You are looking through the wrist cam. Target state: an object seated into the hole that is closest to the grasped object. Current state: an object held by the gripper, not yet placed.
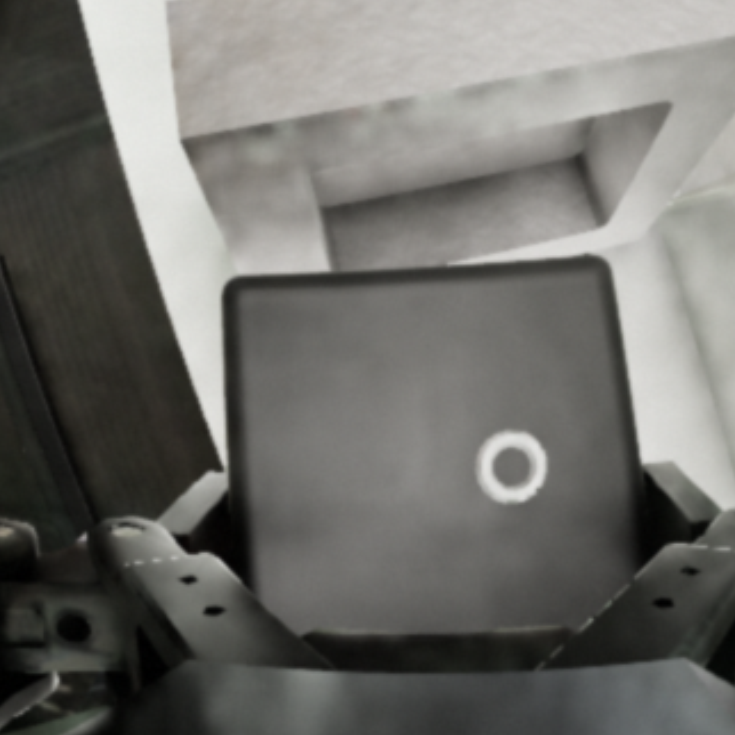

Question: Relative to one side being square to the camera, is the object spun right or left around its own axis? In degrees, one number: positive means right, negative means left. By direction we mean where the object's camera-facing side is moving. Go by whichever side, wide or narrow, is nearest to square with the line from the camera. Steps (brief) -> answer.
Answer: Across its leading end, its midline runs from (230, 314) to (564, 293)
Square to the camera, that would run from (234, 320) to (572, 285)
So it's rolled about 11° right
Final answer: +11

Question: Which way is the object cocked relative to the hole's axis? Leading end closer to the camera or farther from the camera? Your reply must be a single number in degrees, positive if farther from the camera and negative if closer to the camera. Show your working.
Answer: If it were straight, the object would be seen about 75° from end-on
It's seen about 78° from end-on
Its back end leans 78 - 75 = 3° farther from the camera, so its leading end points closer to the camera
Final answer: -3

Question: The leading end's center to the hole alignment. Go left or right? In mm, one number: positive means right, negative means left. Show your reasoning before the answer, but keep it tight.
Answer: Leading end at (403, 306), hole at (485, 207)
Gap along the axis ≈ 17.6 mm
Pushed straight in, it lands at (385, 233)
Its miss has a component of 102.8 px left
Scale that way ≈ 4.43 px/mm
Offset = 102.8 / 4.43 = 23.2 mm
Final answer: +23.2

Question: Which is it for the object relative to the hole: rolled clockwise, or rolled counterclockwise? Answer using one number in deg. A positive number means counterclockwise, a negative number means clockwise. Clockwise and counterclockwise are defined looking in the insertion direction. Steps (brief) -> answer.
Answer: Across its leading end, its midline runs from (230, 314) to (564, 293)
Matched to the hole, that would run from (232, 318) to (569, 288)
So it's rolled about 7° clockwise
Final answer: -7

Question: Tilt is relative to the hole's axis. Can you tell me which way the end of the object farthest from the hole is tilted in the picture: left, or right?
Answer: Left

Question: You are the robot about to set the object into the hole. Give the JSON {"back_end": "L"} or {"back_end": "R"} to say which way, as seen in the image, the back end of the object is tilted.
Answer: {"back_end": "L"}
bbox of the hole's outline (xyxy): [304, 95, 689, 289]
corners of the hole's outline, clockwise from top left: (304, 173), (689, 95), (603, 228), (324, 289)
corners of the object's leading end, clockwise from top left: (224, 271), (624, 247), (520, 325), (234, 343)
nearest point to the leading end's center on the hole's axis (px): (506, 279)
